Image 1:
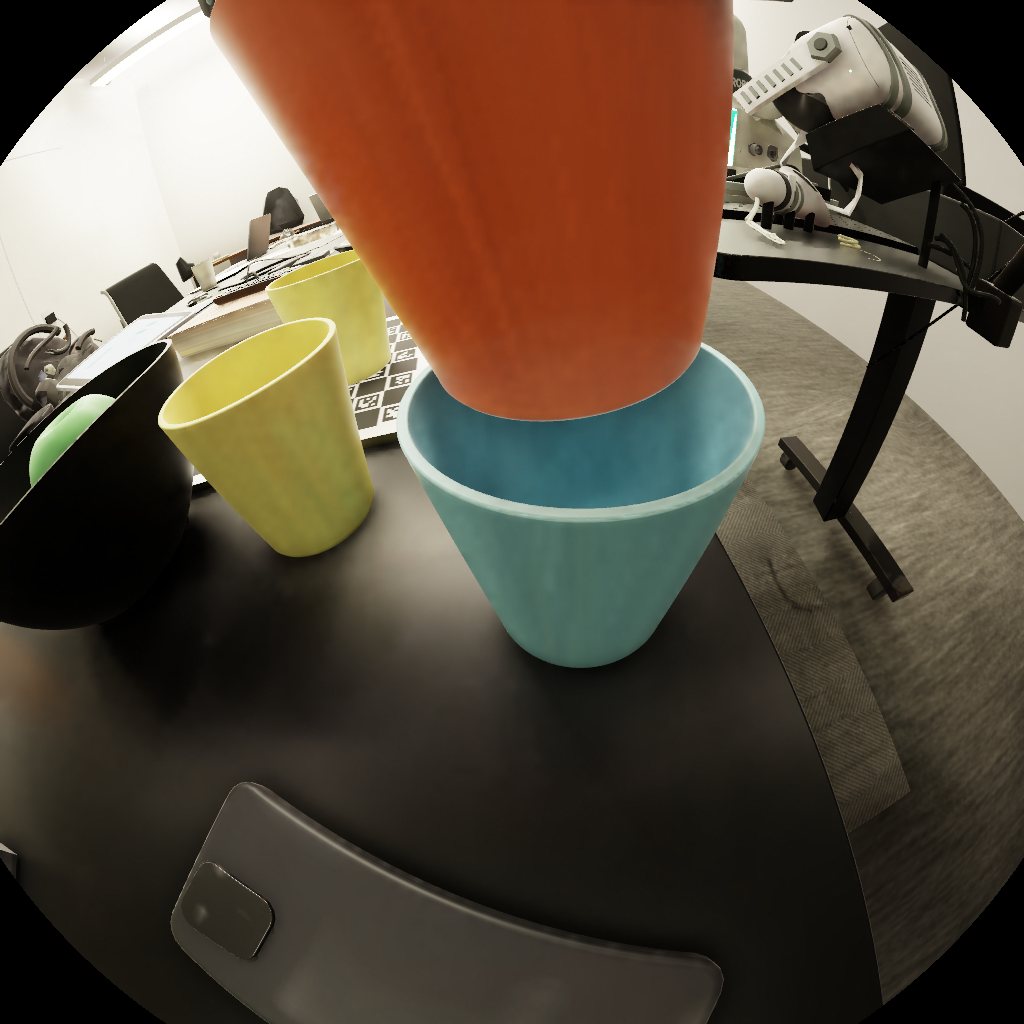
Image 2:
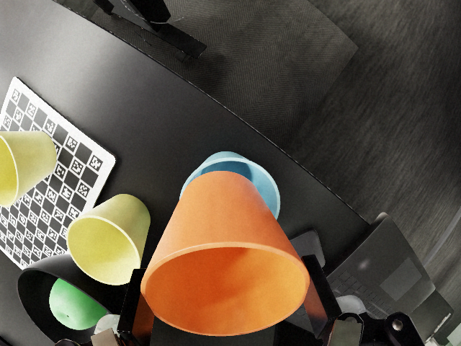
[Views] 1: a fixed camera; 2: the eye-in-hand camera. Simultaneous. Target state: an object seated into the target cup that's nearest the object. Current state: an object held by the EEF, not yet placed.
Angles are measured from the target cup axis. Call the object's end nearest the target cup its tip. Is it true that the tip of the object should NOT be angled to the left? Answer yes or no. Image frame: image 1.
no

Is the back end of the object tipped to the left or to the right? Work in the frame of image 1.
left

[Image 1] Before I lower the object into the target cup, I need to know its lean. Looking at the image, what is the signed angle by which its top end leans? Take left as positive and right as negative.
6°

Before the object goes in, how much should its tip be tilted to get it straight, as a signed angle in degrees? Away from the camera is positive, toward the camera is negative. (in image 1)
-8°

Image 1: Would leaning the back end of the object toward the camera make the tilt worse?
Yes

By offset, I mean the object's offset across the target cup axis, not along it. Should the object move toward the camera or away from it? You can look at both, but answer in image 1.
toward

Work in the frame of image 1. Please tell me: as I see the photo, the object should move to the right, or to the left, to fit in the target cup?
To the right
